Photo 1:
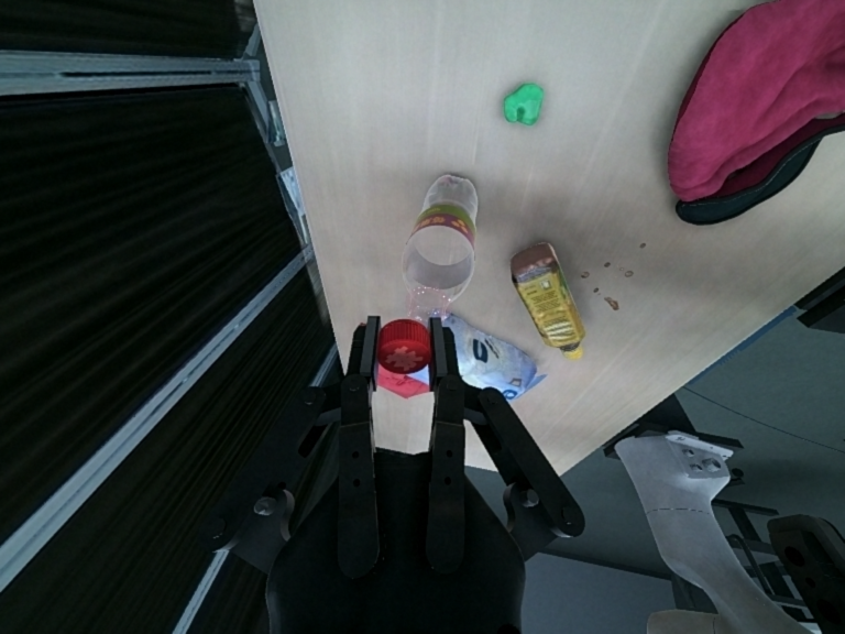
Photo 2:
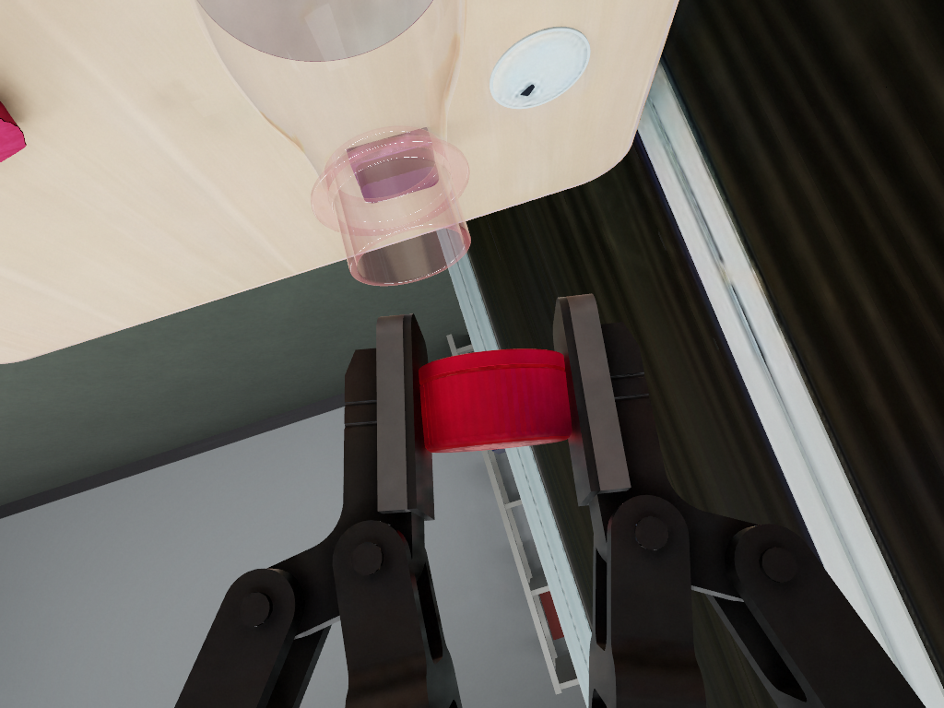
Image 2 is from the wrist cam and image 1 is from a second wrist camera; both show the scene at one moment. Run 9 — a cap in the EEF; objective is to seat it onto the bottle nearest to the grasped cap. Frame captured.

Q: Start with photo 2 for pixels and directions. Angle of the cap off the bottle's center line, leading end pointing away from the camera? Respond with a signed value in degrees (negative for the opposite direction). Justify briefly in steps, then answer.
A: Leading end at (491,365)
10 mm back along its center line: (496,414)
If it were straight, that would be at (506,412)
The difference has a component of 0.3 px farther from the camera
At about 0.73 px/mm, that's 0.3 / 0.73 = 0.4 mm
Its tail end leans asin(0.4 / 10) = 2° that way, so its leading end points closer to the camera
Final answer: -2
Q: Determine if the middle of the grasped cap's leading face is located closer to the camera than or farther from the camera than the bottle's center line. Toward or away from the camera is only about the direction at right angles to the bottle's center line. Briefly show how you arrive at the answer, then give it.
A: Photo 2: leading end at (491,365), bottle at (411,258)
Photo 1: leading end at (404,337), bottle at (425,320)
Let g be the gap along the axis, d the offset away from photo 2's camera, and s the offset to the right in photo 2
s ≈ 8.8 mm
In photo 2 it looks 24.6 mm out along the axis: 0.91 g + 0.42 d - 0.02 s = 24.6
In photo 1 it looks 12.4 mm out along the axis: 0.7 g - 0.71 d + 0.06 s = 12.4
Solving: g = 24.0 mm, d = 7.0 mm
Final answer: Farther
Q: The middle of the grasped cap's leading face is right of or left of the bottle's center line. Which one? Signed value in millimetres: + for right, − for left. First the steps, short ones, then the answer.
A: Leading end at (491,365), bottle at (411,258)
Gap along the axis ≈ 24.0 mm
Pushed straight on, it lands at (457,259)
Its miss has a component of 43.0 px right
Scale that way ≈ 4.89 px/mm
Offset = 43.0 / 4.89 = 8.8 mm
Final answer: 8.8
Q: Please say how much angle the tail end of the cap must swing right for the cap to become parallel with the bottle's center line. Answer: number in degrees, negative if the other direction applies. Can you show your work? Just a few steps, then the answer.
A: Leading end at (491,365)
10 mm back along its center line: (496,414)
If it were straight, that would be at (506,412)
The difference has a component of 10.5 px left
At about 5.09 px/mm, that's 10.5 / 5.09 = 2.1 mm
Its tail end leans asin(2.1 / 10) = 12° that way, so its leading end points right
Final answer: 12
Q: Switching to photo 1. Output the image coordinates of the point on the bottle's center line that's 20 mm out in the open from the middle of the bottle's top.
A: (419,343)
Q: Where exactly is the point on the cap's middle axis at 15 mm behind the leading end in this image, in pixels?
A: (404,357)
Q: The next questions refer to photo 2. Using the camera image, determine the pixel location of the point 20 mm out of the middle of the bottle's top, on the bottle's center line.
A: (439,350)
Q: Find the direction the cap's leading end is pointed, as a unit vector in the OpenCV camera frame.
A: [-0.09, -0.98, 0.20]
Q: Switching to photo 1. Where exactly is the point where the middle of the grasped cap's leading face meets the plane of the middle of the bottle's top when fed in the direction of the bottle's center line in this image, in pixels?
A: (412,310)
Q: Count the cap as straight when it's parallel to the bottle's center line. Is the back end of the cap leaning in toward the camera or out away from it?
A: toward
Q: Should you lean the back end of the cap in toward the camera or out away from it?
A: away
